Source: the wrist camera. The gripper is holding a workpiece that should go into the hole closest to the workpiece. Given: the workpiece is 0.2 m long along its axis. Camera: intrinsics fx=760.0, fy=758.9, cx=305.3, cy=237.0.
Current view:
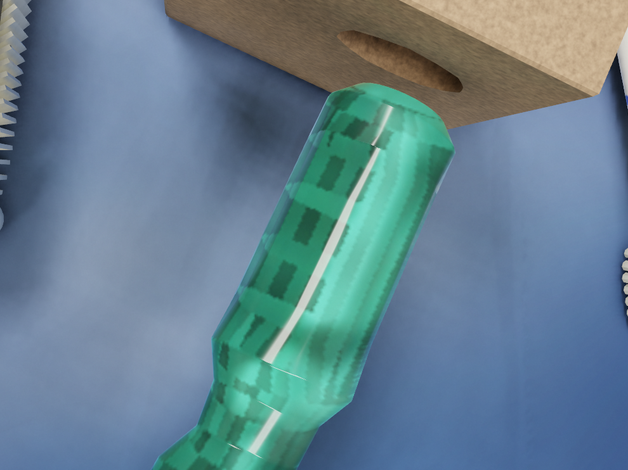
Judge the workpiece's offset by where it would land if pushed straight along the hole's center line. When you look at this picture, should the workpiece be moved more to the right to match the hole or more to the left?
left
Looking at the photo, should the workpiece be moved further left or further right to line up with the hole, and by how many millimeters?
Further left, 3 mm
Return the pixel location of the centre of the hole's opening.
(401, 62)
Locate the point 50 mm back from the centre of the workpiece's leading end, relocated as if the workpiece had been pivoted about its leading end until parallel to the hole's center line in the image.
(289, 364)
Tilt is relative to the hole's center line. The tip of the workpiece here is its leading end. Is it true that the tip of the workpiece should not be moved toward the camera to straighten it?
No
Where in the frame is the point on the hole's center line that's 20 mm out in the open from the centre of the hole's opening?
(360, 160)
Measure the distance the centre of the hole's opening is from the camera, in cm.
14.8 cm
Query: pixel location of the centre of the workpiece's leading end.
(400, 105)
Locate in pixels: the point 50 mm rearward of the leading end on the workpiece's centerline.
(286, 367)
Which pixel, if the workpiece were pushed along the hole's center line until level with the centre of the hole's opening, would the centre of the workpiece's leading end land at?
(421, 57)
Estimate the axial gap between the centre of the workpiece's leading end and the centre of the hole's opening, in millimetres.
9 mm
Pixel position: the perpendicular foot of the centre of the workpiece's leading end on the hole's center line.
(382, 108)
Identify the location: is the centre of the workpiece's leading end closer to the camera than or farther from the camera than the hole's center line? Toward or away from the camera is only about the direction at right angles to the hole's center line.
closer
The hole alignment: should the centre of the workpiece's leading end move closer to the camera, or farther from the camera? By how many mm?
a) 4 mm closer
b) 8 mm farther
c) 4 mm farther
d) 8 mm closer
b
